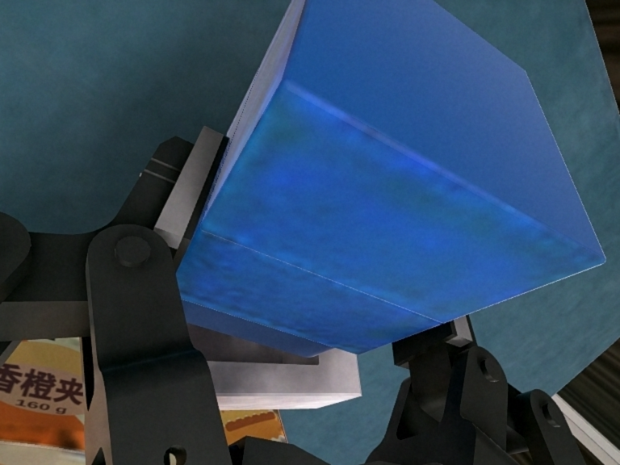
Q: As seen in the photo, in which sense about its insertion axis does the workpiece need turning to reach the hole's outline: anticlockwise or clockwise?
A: anticlockwise

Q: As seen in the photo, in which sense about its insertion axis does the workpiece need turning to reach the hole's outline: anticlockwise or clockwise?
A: anticlockwise

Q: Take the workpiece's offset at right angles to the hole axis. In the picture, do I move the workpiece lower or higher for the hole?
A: Move it lower in the picture.

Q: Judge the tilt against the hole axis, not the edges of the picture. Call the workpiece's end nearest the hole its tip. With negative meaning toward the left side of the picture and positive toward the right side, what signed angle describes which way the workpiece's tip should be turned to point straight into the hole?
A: +2°
